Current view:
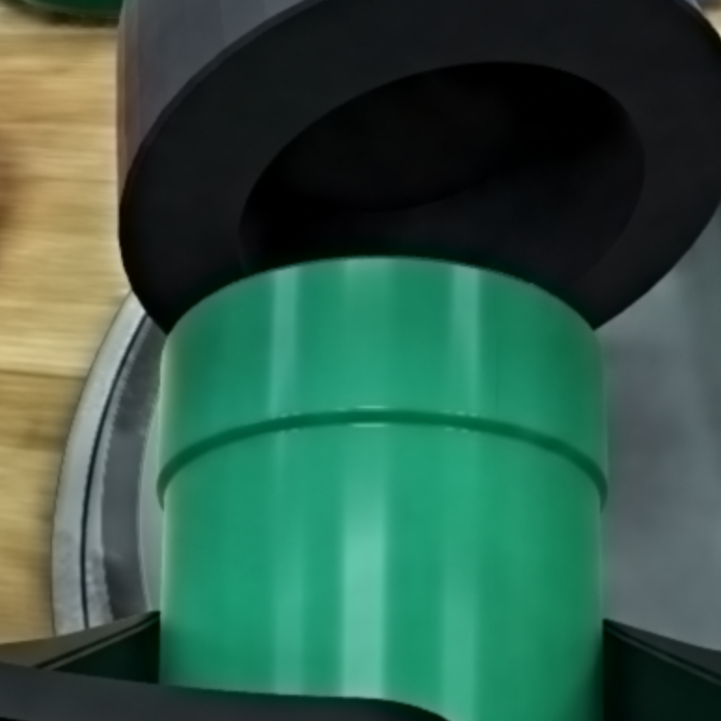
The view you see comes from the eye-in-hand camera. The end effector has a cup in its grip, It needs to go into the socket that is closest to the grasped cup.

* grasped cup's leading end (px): (382, 384)
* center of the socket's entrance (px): (448, 223)
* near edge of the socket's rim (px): (415, 73)
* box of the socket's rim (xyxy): [238, 63, 645, 346]
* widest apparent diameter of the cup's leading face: 439 px
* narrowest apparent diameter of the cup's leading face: 223 px
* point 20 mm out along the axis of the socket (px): (477, 310)
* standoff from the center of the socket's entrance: 25 mm
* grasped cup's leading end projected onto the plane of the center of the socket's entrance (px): (356, 274)
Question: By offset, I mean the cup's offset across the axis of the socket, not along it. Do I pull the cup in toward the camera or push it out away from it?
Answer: Pull it in toward the camera, 7 mm.
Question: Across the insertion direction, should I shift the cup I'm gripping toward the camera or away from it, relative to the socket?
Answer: I should shift it toward the camera.
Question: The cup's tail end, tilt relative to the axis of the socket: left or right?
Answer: left
